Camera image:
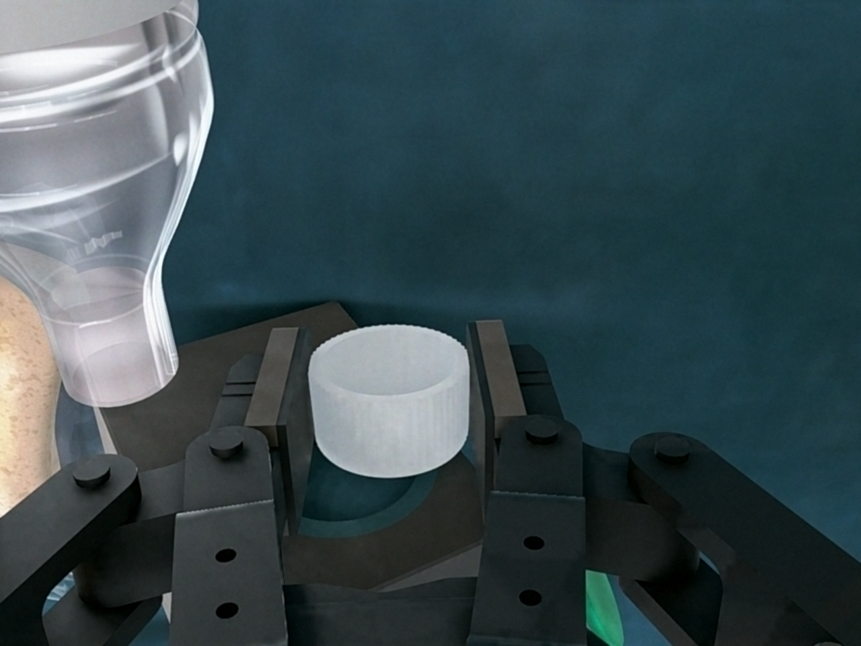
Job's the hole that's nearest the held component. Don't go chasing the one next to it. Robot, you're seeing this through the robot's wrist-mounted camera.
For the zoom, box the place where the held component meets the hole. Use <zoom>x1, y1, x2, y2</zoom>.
<zoom>90, 126, 610, 646</zoom>
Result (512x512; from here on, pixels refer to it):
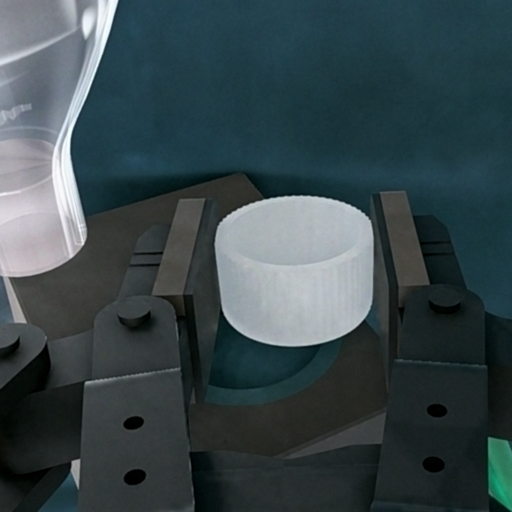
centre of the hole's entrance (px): (245,328)
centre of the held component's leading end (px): (297,305)
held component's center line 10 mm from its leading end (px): (295,263)
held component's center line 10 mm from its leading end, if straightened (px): (297,268)
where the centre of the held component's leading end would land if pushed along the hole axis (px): (297,337)
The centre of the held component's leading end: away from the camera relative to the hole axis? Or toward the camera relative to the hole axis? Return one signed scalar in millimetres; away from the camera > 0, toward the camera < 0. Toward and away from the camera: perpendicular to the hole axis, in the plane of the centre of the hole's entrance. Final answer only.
-3
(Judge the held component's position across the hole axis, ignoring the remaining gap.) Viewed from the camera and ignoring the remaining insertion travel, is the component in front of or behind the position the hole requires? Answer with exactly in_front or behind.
in_front
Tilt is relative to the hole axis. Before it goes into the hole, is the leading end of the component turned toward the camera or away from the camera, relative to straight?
toward
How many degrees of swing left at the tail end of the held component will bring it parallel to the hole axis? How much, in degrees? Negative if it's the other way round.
-2
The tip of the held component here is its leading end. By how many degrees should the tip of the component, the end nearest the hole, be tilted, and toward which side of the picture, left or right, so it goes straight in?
2° to the left
